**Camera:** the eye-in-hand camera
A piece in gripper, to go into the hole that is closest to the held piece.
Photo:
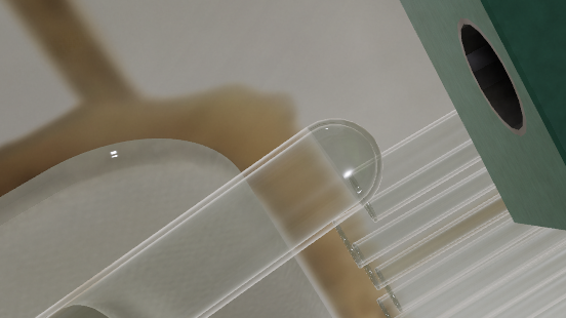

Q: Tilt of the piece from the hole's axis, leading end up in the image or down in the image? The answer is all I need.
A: up
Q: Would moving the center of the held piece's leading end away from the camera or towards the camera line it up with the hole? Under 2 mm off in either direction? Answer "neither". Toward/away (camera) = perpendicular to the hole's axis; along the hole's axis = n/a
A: towards
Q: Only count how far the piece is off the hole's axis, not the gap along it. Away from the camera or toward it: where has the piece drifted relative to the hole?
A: Away from it
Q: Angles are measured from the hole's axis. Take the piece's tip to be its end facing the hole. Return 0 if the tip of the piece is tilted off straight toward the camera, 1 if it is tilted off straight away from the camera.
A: 0
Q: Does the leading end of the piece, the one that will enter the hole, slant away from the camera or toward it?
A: toward
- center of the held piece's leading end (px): [374, 138]
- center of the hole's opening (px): [491, 77]
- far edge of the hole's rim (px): [478, 83]
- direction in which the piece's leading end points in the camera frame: [0.82, -0.57, 0.07]
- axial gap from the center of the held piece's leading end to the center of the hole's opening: 0.0150 m
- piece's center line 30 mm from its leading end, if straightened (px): [142, 260]
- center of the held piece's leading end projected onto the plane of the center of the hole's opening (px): [485, 80]
